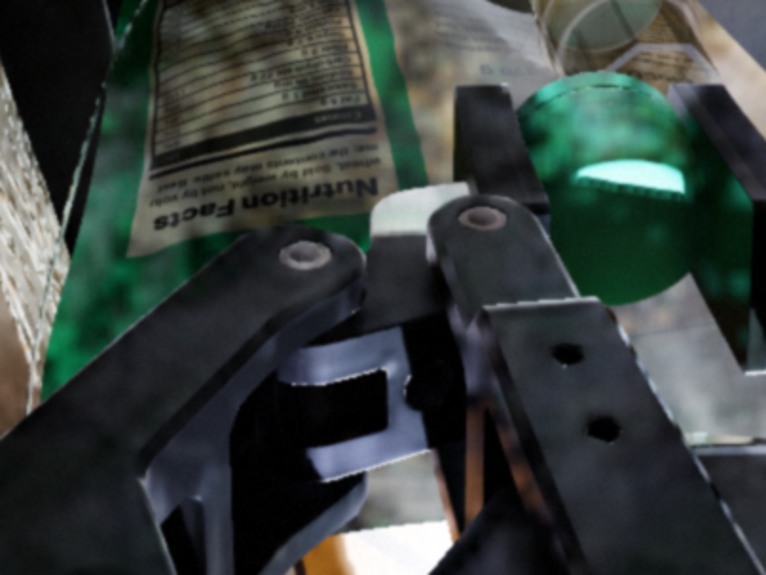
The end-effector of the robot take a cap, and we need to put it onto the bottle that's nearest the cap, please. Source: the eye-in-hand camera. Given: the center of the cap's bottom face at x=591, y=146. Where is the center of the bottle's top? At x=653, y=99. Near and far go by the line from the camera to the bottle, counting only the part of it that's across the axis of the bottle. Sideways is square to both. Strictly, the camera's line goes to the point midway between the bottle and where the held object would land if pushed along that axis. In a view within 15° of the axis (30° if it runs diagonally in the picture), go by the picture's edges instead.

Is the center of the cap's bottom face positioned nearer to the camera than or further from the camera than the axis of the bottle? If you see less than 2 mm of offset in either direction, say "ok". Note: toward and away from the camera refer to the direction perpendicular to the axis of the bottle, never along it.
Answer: Nearer
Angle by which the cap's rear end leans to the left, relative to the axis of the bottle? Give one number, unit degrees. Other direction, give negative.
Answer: 4
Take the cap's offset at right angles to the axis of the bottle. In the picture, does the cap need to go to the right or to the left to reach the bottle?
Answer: It needs to go to the right.
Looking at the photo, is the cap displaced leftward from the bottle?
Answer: Yes
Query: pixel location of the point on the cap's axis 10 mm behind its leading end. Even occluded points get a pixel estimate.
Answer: x=604, y=195
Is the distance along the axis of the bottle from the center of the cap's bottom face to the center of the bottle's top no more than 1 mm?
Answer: No
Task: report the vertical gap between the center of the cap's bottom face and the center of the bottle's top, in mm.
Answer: 12
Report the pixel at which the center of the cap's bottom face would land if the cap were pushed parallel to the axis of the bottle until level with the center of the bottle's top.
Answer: x=570, y=97
